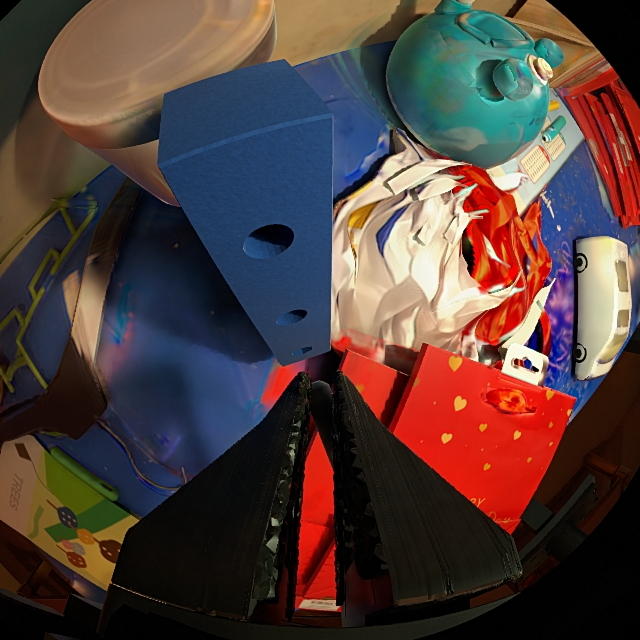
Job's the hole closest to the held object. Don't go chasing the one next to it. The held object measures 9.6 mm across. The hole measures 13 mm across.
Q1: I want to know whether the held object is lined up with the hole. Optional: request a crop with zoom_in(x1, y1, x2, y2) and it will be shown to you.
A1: zoom_in(160, 240, 380, 460)
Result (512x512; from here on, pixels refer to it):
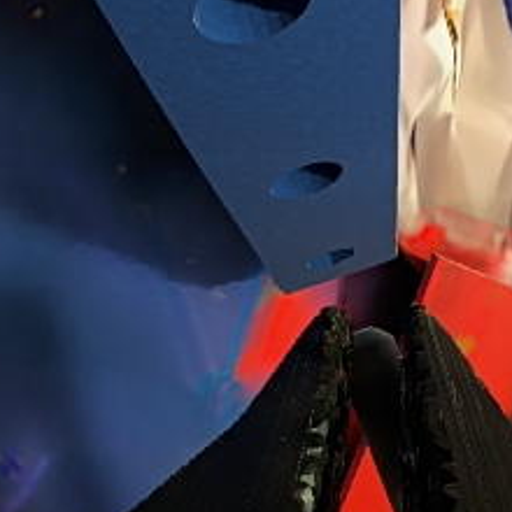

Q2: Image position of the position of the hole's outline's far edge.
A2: (311, 194)

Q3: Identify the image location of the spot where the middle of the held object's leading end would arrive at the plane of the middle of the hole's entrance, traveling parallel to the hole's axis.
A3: (302, 171)

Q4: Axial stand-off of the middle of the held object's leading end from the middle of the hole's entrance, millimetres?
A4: 28.3 mm

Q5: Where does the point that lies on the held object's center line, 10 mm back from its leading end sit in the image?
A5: (380, 392)

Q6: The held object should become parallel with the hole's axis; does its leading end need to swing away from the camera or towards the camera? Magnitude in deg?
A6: 14.9° away

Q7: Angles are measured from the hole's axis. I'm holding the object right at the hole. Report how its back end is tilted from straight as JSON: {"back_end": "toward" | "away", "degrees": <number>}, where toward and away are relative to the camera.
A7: {"back_end": "away", "degrees": 14.9}

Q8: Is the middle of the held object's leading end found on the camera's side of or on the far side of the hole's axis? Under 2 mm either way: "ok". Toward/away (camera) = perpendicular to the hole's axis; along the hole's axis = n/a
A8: camera's side

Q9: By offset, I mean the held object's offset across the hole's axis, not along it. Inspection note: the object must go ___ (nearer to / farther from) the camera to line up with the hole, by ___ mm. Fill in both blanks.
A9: Farther from, 4.3 mm

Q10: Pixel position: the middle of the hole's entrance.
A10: (306, 180)

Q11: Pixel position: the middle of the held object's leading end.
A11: (358, 332)

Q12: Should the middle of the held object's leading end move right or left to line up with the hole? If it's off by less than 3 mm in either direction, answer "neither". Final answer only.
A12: neither
